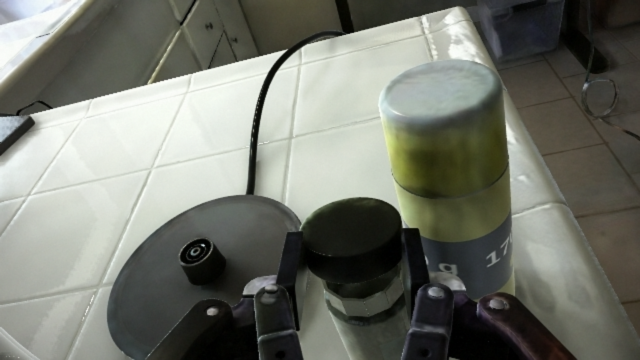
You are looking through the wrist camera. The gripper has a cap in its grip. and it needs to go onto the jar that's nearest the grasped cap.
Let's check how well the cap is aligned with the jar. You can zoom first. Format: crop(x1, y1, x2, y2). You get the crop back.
crop(290, 180, 440, 330)
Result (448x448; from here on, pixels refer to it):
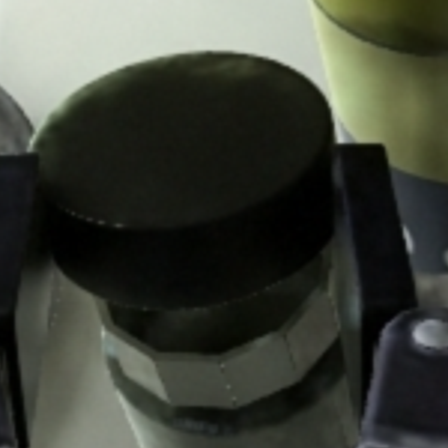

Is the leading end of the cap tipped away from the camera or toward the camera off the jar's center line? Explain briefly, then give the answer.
Leading end at x=193, y=211
10 mm back along its center line: x=181, y=156
If it were straight, that would be at x=178, y=165
The difference has a component of 8.1 px away from the camera
At about 4.97 px/mm, that's 8.1 / 4.97 = 1.6 mm
Its top leans asin(1.6 / 10) = 9° that way, so its leading end points toward the camera
=> toward

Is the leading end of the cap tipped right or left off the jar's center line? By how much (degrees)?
left, 5°

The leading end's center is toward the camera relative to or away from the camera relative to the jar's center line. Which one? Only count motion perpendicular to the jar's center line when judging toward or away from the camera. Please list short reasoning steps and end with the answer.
Leading end at x=193, y=211, jar at x=210, y=258
Gap along the axis ≈ 13.0 mm
Pushed straight on, it lands at x=213, y=268
Its miss has a component of 9.4 px toward the camera
Scale that way ≈ 5.03 px/mm
Offset = 9.4 / 5.03 = 1.9 mm
=> toward
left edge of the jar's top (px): x=91, y=299
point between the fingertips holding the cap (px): x=185, y=200
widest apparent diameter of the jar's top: 249 px
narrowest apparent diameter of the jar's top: 190 px
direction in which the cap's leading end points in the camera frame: [0.21, 0.85, 0.47]
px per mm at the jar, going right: 6.6
